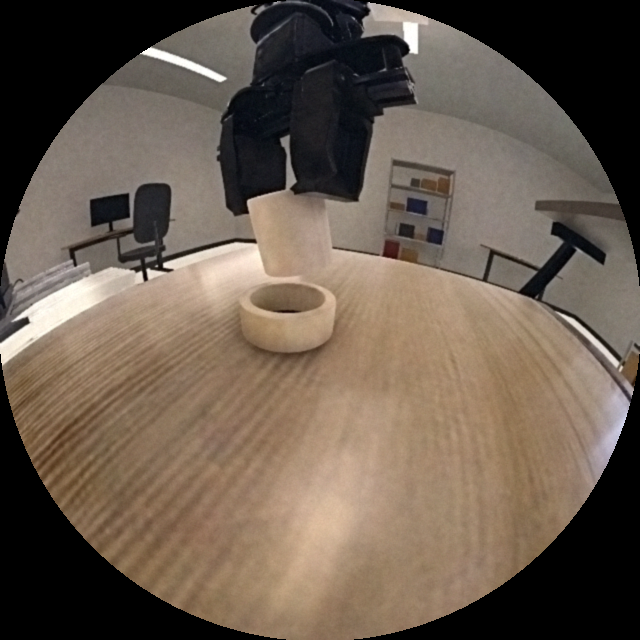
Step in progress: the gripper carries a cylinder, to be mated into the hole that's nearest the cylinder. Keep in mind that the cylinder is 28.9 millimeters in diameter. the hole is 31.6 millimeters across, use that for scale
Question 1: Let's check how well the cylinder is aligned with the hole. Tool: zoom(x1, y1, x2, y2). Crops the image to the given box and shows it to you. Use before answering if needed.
zoom(240, 160, 430, 350)
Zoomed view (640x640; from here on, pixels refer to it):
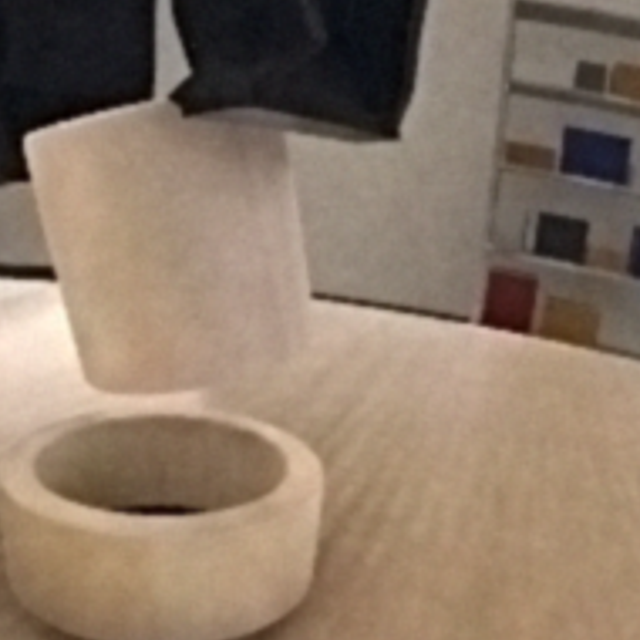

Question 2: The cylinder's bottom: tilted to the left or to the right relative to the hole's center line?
Right

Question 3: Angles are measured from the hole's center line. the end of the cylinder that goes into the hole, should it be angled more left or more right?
left

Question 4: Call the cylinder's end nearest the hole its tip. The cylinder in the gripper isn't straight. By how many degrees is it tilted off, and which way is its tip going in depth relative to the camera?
4.2°, tip away from the camera

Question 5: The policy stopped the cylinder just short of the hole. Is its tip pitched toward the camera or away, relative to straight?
Its tip is pitched away from the camera.

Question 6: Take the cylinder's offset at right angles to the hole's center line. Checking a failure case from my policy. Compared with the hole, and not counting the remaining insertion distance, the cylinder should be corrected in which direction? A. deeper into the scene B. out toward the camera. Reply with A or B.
B

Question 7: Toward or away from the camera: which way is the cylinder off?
Away from the camera

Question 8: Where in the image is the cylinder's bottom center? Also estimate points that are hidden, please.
(198, 347)

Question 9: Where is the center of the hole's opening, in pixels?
(160, 456)

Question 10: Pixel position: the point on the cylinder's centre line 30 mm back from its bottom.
(148, 106)

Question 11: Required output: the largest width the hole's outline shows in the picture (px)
254 px

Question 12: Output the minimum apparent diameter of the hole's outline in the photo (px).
98 px

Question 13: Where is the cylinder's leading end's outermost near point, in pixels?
(202, 389)

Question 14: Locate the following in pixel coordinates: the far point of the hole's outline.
(164, 414)

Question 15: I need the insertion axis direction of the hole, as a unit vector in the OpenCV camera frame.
[-0.07, 0.88, 0.47]

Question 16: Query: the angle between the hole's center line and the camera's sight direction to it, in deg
67.9°

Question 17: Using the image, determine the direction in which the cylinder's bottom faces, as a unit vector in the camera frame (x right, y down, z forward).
[0.16, 0.82, 0.55]

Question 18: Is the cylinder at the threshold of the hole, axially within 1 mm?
No

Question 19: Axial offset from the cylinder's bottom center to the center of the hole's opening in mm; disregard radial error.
13.4 mm

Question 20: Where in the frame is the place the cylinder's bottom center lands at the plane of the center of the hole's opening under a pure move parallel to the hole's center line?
(194, 448)
